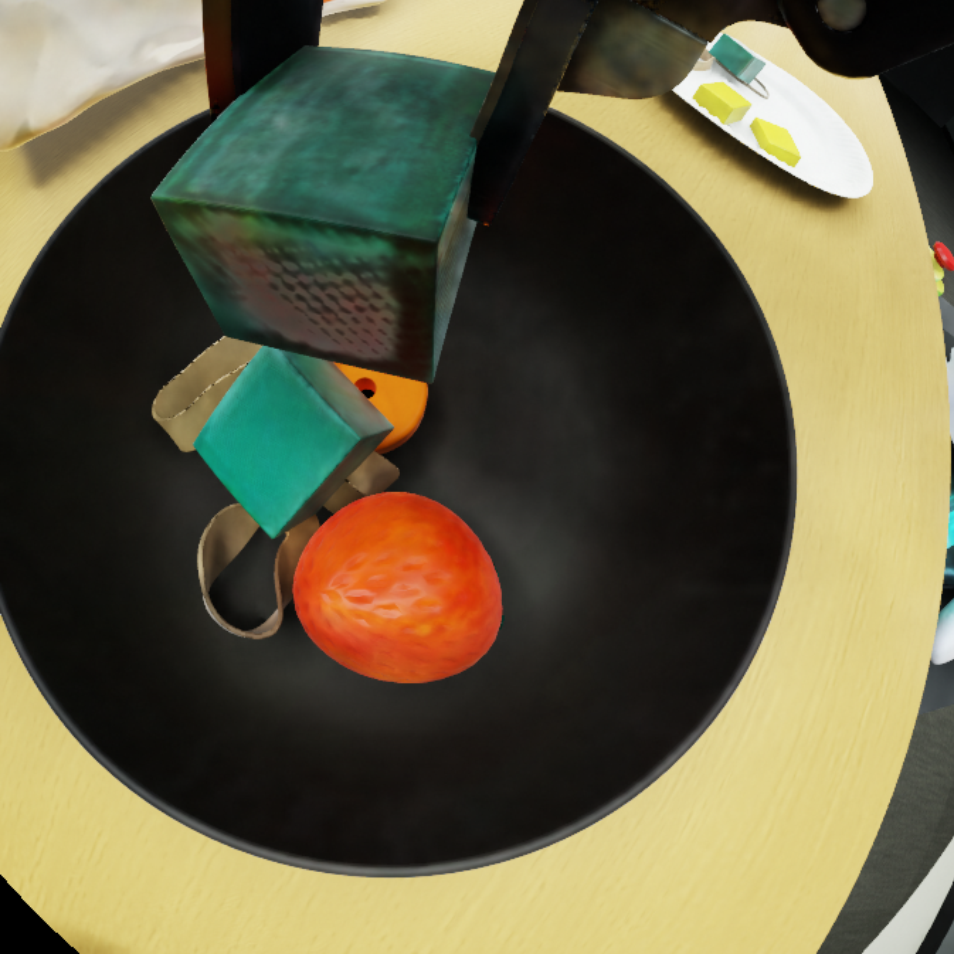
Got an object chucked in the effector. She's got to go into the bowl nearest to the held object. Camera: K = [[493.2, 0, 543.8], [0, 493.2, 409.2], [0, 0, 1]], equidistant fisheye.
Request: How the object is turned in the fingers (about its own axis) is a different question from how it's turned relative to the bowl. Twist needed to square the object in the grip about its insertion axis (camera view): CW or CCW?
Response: CW
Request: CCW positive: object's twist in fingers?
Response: +5°
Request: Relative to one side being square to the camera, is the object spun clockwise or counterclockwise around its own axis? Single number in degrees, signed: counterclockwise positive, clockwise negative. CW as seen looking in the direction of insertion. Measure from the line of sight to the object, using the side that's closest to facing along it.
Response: -24
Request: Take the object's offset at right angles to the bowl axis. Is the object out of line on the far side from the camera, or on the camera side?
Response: On the far side from the camera, 12 mm.
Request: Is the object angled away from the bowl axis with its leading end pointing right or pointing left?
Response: Right
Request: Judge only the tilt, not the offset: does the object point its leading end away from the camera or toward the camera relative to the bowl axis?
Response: Toward
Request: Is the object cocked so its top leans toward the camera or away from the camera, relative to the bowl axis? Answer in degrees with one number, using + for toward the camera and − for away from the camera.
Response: -3
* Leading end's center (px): (358, 264)
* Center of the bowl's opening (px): (383, 337)
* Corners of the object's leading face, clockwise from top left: (310, 179), (482, 210), (432, 385), (220, 339)
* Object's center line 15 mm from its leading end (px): (353, 198)
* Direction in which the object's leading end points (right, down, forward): [-0.24, 0.41, 0.88]
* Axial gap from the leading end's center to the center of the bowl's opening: 5 mm
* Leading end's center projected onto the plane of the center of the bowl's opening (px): (359, 281)
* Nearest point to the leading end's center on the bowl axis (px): (383, 322)
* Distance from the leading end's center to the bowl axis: 12 mm
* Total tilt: 4 degrees
